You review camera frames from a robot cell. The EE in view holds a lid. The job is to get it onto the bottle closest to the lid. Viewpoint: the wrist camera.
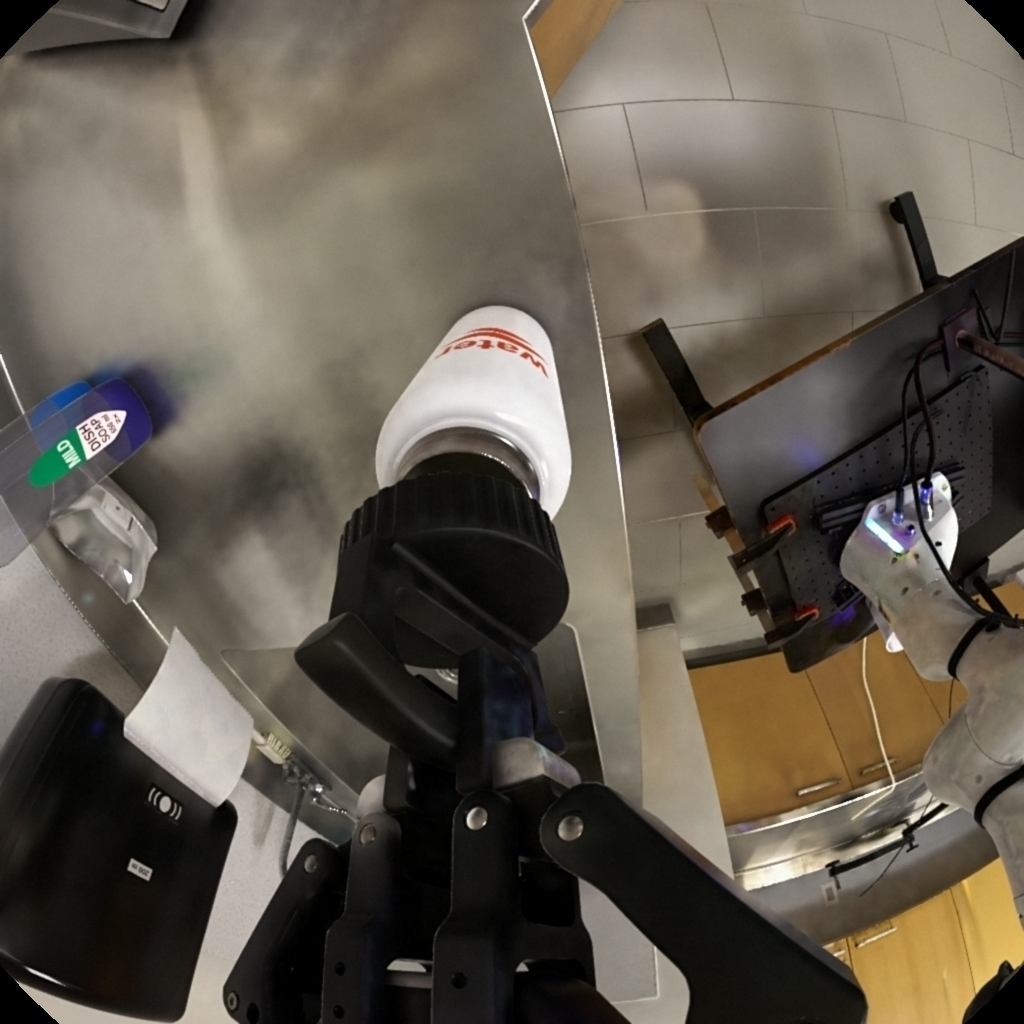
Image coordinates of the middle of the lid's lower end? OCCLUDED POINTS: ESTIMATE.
x=449, y=557
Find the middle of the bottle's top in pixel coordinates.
x=462, y=515
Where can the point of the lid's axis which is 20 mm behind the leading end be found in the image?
x=451, y=609
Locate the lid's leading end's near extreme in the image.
x=470, y=470
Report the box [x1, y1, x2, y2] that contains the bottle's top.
[390, 448, 535, 570]
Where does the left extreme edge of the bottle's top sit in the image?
x=390, y=499
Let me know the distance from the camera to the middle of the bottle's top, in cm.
18.3 cm
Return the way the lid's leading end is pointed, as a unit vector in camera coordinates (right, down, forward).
[-0.13, -0.67, 0.73]
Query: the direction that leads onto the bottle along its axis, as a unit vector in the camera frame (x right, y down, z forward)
[0.03, -0.55, 0.83]
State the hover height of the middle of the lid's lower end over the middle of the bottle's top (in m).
0.0368
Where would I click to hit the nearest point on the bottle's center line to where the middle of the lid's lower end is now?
x=448, y=578
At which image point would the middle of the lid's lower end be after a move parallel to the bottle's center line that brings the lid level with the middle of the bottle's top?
x=462, y=496
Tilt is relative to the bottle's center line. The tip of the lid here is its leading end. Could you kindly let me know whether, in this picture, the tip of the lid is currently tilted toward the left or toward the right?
The tip is tilted toward the left.
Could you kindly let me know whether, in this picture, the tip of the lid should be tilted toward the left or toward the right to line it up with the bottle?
The tip should be tilted toward the right.
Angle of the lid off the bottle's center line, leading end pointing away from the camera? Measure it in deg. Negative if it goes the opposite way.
-7
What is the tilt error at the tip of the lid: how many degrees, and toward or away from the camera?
7° toward the camera
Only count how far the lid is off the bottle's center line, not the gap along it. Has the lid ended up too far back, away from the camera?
No
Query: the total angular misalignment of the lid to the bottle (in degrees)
13
